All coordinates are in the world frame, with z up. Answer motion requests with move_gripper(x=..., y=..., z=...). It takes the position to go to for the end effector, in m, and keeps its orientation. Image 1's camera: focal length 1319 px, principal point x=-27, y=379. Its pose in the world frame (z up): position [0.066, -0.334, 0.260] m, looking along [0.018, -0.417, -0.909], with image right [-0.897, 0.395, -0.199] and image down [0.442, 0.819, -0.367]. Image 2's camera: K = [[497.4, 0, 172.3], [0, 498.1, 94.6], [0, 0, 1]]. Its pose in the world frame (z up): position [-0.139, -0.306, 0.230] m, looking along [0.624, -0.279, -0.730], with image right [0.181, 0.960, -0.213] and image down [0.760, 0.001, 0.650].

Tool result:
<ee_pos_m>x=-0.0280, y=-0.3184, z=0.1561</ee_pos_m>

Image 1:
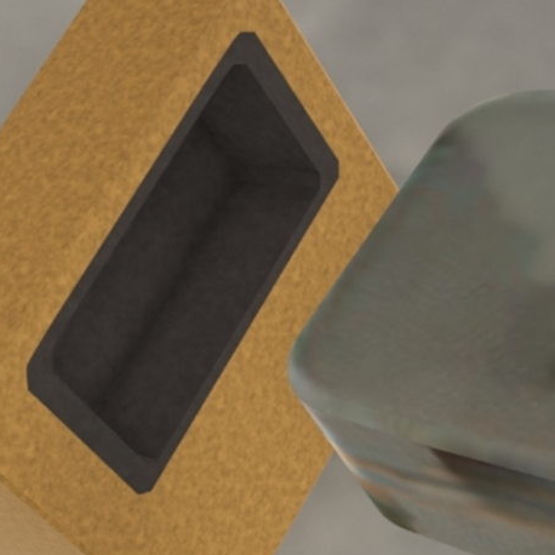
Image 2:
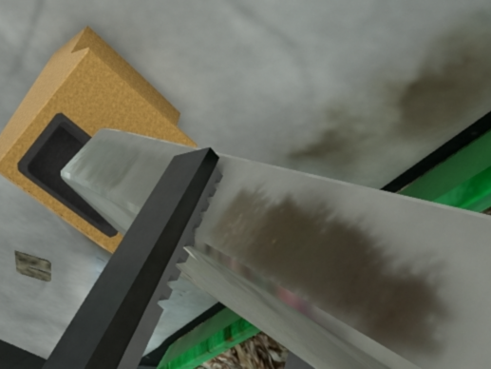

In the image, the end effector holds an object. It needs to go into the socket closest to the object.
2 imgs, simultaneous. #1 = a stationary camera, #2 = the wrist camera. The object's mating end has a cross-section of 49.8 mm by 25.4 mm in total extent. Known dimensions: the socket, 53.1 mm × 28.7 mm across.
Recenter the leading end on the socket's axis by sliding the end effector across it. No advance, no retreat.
move_gripper(x=-0.0280, y=-0.3182, z=0.1559)
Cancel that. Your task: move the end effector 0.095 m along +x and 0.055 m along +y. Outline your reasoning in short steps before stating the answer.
Now at x=-0.0280, y=-0.3184, z=0.1561
Move by x=0.0950, y=0.0550, z=0.0000
x: -0.0280 + 0.0950 = 0.0670
y: -0.3184 + 0.0550 = -0.2634
z: 0.1561 + 0.0000 = 0.1561
=> move_gripper(x=0.0670, y=-0.2634, z=0.1561)
